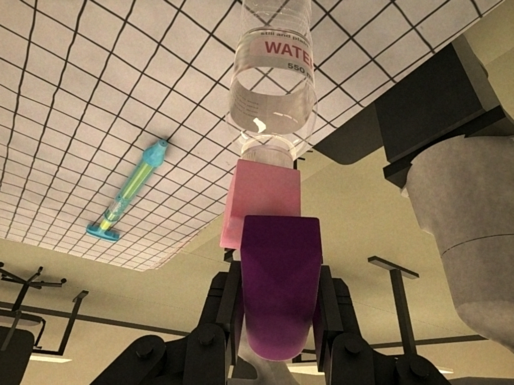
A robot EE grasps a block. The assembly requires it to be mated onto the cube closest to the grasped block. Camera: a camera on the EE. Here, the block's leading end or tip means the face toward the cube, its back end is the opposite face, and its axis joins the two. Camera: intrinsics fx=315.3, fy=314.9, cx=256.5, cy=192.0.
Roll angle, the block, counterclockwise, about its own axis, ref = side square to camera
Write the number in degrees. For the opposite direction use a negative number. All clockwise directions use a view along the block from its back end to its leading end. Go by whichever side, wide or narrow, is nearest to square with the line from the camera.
-1

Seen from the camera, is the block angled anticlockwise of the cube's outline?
Yes

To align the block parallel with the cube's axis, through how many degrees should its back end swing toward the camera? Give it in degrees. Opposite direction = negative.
-13

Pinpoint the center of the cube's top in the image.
(257, 238)

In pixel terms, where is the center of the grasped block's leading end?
(279, 258)

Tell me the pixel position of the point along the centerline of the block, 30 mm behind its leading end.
(277, 319)

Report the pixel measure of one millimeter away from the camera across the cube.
0.8

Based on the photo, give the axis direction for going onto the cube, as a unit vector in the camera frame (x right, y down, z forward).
[0.06, -0.84, 0.54]

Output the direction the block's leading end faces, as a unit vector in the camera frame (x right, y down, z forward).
[0.08, -0.70, 0.71]

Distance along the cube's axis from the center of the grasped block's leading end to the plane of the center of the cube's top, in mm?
9.6 mm

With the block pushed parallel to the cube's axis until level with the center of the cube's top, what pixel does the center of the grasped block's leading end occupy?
(279, 239)

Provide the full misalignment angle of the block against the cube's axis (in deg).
13°
